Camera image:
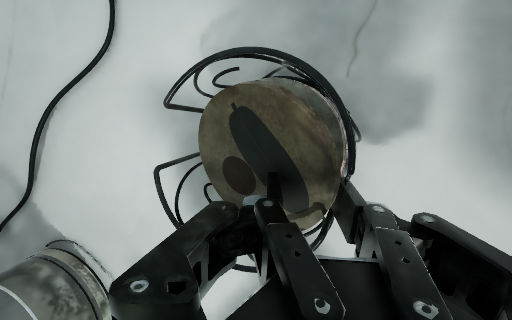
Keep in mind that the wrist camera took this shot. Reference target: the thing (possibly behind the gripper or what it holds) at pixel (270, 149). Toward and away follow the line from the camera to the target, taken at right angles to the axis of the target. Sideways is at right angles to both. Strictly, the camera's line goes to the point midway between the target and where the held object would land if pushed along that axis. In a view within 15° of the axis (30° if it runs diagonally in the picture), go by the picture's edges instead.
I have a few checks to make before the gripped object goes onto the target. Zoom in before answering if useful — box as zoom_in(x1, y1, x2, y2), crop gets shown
zoom_in(100, 0, 370, 270)
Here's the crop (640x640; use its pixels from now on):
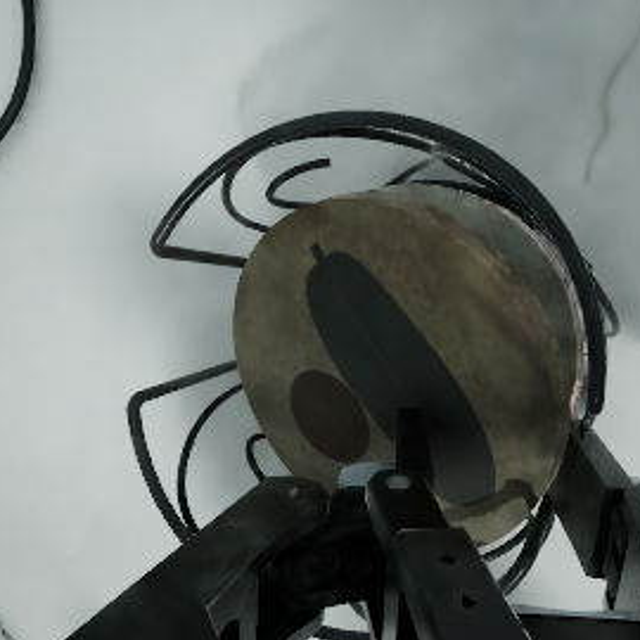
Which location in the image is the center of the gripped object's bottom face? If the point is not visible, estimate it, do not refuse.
(390, 378)
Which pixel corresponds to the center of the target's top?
(404, 354)
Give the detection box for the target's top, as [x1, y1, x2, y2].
[257, 185, 577, 514]
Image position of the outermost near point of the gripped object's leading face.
(547, 312)
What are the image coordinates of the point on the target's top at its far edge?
(274, 419)
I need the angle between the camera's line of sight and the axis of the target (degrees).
18.5 degrees
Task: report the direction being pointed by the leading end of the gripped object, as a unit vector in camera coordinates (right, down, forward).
[0.56, -0.40, 0.72]
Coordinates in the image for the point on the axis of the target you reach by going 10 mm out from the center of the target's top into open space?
(394, 359)
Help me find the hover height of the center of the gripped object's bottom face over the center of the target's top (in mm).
20.7 mm
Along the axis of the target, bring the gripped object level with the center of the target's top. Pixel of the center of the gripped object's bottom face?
(411, 366)
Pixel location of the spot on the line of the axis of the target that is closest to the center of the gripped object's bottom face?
(382, 365)
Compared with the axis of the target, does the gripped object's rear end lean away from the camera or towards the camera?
Away
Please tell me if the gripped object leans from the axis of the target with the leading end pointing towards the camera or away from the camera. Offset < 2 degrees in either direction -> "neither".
Towards
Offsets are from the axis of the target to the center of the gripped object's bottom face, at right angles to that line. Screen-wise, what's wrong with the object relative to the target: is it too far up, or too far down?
It's too far down on the screen.
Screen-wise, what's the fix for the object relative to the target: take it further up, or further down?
Take it further up on the screen.
